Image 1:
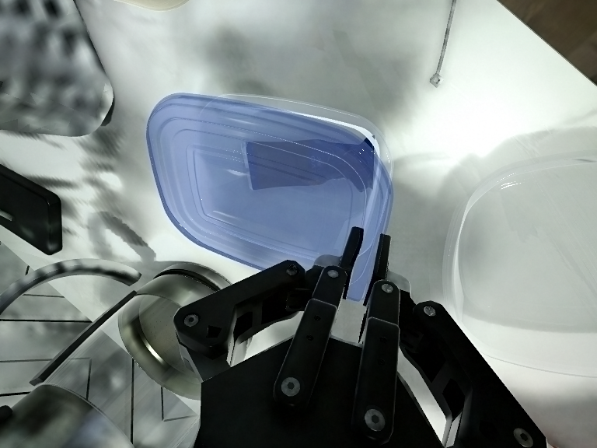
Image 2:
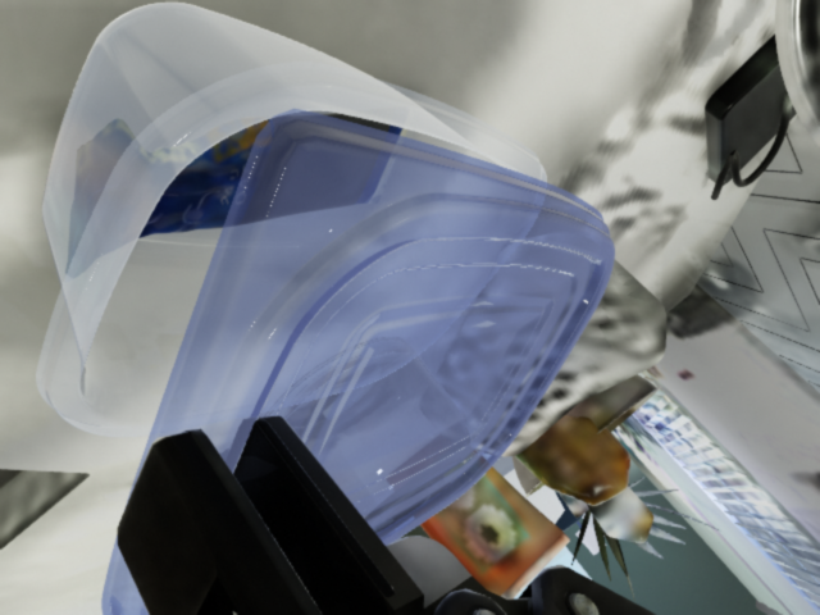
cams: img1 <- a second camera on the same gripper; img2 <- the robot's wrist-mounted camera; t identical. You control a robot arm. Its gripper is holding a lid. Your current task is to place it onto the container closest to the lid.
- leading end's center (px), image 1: [258, 200]
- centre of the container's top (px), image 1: [279, 183]
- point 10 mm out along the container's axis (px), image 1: [274, 187]
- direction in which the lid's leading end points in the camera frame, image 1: [0.38, -0.57, 0.73]
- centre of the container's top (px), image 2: [356, 292]
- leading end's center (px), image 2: [430, 391]
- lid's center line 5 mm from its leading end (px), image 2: [444, 403]
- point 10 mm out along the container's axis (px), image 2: [375, 316]
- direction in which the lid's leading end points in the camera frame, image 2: [-0.70, -0.53, 0.48]
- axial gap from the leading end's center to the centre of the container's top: 38.4 mm
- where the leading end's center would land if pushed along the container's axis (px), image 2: [354, 292]
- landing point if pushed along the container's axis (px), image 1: [281, 184]
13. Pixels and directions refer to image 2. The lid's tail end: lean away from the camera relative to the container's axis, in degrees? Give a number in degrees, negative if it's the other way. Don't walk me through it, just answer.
-6
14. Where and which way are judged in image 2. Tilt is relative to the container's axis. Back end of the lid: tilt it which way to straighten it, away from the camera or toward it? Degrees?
Away from the camera, 6°
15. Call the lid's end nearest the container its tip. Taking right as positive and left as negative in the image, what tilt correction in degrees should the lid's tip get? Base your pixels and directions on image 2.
12°
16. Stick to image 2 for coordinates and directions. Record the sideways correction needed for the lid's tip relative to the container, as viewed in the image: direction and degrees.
Right, 12°
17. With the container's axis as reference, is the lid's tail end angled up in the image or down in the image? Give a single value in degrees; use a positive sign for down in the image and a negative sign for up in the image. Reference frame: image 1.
+13
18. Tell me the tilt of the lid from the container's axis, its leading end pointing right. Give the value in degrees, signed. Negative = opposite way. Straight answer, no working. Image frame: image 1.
+3
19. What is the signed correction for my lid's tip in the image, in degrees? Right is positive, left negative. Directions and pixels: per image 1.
-3°
